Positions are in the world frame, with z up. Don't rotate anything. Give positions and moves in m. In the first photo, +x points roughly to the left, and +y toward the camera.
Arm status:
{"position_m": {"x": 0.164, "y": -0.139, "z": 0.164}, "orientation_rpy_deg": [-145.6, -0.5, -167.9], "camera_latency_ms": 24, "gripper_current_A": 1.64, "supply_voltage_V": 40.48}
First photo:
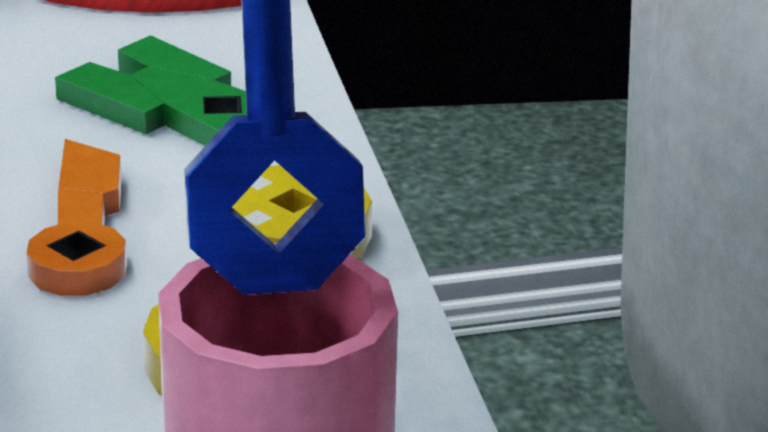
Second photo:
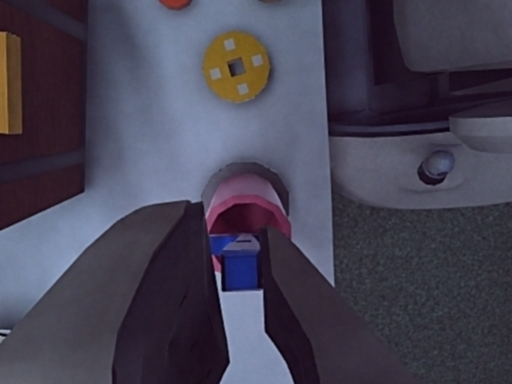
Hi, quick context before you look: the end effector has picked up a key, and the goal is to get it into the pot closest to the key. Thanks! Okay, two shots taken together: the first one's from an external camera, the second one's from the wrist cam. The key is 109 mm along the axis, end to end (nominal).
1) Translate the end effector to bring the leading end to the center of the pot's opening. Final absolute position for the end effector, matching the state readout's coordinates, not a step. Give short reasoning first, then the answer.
Now at {"x": 0.164, "y": -0.139, "z": 0.164}
Move by {"x": 0.000, "y": 0.000, "z": -0.003}
x: 0.164 + 0.000 = 0.164
y: -0.139 + 0.000 = -0.139
z: 0.164 - 0.003 = 0.161
So: {"x": 0.164, "y": -0.139, "z": 0.161}
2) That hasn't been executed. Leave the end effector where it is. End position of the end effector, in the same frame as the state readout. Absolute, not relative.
{"x": 0.164, "y": -0.139, "z": 0.164}
